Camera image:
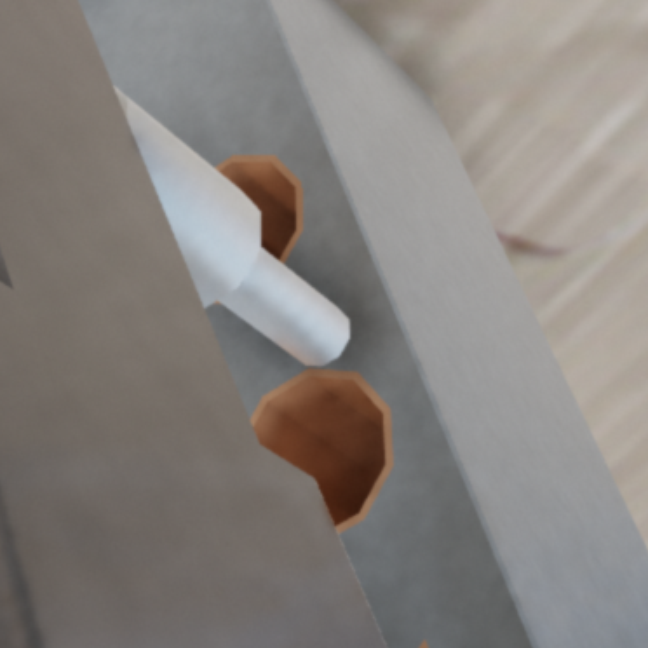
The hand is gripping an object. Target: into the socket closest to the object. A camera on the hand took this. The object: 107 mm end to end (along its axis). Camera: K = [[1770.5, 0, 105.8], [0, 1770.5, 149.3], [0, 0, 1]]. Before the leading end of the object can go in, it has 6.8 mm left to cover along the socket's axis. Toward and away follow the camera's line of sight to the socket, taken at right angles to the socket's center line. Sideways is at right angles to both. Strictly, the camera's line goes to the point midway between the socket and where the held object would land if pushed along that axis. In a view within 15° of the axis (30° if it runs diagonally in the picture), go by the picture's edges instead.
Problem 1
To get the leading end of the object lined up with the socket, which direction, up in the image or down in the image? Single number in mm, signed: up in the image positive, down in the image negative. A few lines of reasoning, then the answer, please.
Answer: Leading end at [321, 336], socket at [311, 455]
Gap along the axis ≈ 6.8 mm
Pushed straight in, it lands at [368, 371]
Its miss has a component of 101.6 px up in the image
Scale that way ≈ 13.36 px/mm
Offset = 101.6 / 13.36 = 7.6 mm
Answer: -7.6
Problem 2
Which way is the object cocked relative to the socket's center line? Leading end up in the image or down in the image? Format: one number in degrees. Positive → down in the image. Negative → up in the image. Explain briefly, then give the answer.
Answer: Leading end at [321, 336]
10 mm back along its center line: [247, 279]
If it were straight, that would be at [247, 280]
The difference has a component of 1.2 px up in the image
At about 14.54 px/mm, that's 1.2 / 14.54 = 0.1 mm
Its tail end leans asin(0.1 / 10) = 1° that way, so its leading end points down in the image
Answer: 1
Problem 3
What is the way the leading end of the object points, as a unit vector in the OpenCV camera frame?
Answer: [0.59, 0.46, 0.66]
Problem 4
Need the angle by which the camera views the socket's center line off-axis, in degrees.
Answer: 37 degrees
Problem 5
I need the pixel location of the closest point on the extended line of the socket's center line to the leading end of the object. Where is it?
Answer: [262, 423]
